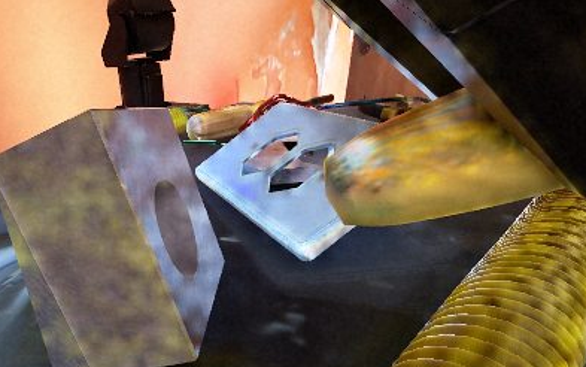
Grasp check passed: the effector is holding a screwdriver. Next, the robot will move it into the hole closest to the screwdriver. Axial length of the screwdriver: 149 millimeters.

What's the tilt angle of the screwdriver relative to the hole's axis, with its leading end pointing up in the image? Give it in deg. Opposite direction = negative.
-1
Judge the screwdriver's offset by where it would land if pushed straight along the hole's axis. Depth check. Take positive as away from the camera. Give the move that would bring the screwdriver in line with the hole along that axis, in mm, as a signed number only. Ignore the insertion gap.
-2.3
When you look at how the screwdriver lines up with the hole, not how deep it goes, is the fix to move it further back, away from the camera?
No
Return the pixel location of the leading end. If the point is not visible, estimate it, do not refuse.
(325, 195)
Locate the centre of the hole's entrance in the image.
(178, 227)
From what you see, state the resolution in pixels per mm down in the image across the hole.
4.7
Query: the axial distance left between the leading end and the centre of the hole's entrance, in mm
29.2 mm
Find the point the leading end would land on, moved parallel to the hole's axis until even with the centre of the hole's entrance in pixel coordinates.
(184, 238)
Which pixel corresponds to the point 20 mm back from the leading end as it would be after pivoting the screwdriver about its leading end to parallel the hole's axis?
(449, 157)
